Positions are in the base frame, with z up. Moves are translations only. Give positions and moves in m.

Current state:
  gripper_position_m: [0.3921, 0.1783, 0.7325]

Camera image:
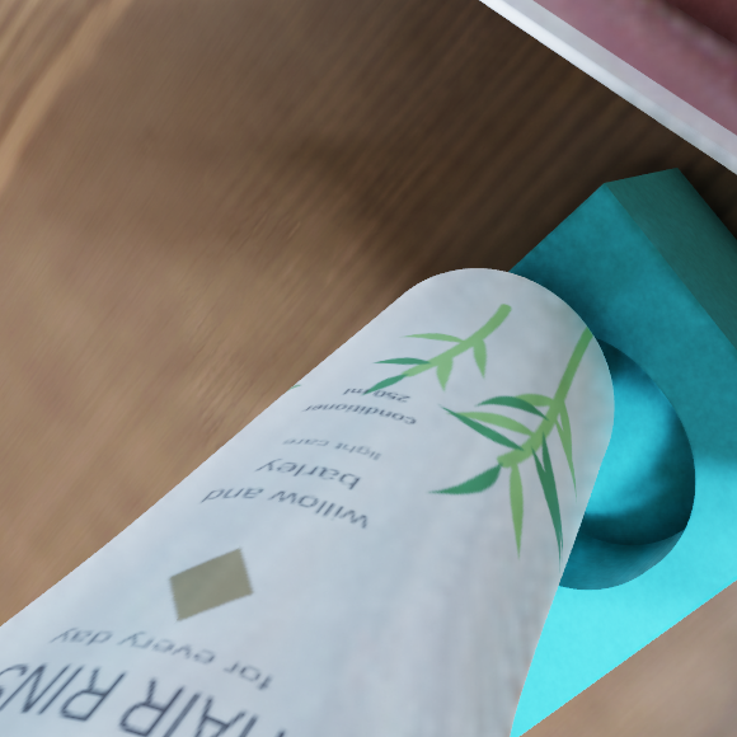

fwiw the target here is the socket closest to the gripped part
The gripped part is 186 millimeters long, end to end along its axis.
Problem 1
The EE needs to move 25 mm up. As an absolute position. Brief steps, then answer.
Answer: Now at [0.3921, 0.1783, 0.7325]
Move by [0.0000, 0.0000, 0.0250]
x: 0.3921 + 0.0000 = 0.3921
y: 0.1783 + 0.0000 = 0.1783
z: 0.7325 + 0.0250 = 0.7575
Answer: [0.3921, 0.1783, 0.7575]
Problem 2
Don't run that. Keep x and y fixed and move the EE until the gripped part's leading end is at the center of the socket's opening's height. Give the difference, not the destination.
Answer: [0.0000, 0.0000, -0.0095]
